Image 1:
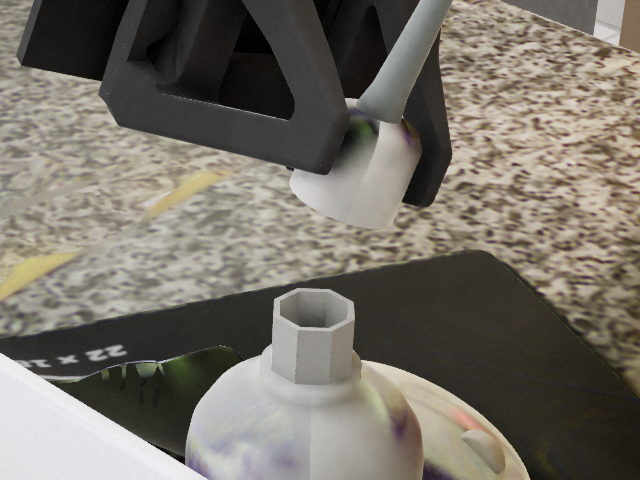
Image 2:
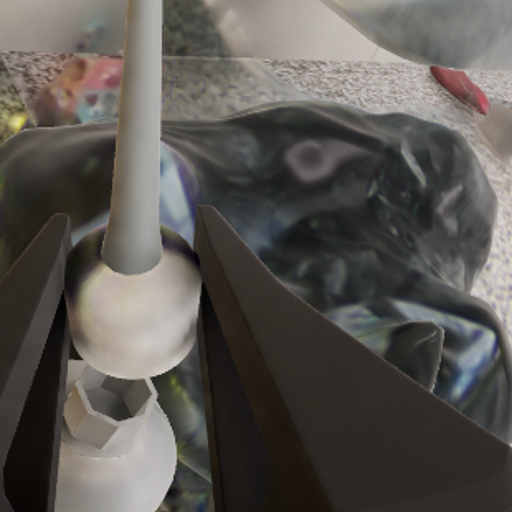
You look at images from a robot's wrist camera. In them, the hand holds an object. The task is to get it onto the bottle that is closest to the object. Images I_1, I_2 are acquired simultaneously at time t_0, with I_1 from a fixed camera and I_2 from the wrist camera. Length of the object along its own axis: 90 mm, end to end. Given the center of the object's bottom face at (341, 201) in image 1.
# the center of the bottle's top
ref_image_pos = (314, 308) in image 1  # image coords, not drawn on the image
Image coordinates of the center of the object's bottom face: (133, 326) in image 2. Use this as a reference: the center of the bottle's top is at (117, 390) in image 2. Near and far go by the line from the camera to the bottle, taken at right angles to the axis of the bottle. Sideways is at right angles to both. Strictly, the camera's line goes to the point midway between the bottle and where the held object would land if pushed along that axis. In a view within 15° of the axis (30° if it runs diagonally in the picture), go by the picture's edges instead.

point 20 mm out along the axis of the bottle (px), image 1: (318, 234)
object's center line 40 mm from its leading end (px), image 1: (405, 41)
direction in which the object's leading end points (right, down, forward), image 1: [-0.35, 0.87, 0.35]
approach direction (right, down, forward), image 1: [-0.05, 0.87, 0.50]
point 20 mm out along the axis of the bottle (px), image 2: (145, 348)
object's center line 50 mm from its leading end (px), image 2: (129, 127)
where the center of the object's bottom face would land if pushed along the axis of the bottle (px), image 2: (96, 387)
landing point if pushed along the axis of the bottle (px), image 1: (334, 305)
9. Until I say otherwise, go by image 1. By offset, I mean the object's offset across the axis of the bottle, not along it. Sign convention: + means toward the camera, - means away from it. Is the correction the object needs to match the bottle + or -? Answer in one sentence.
The correction is +.
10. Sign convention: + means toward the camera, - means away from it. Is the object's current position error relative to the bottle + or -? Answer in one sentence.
The error is -.
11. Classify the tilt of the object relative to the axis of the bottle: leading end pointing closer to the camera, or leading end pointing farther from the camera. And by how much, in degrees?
closer, 8°
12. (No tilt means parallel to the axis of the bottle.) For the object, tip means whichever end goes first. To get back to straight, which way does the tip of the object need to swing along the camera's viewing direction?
Away from the camera
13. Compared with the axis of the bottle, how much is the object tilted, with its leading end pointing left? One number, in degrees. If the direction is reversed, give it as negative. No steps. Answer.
17
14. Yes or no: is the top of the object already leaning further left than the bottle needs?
no
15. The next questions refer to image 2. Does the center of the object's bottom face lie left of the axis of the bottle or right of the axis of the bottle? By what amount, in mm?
left, 4.5 mm
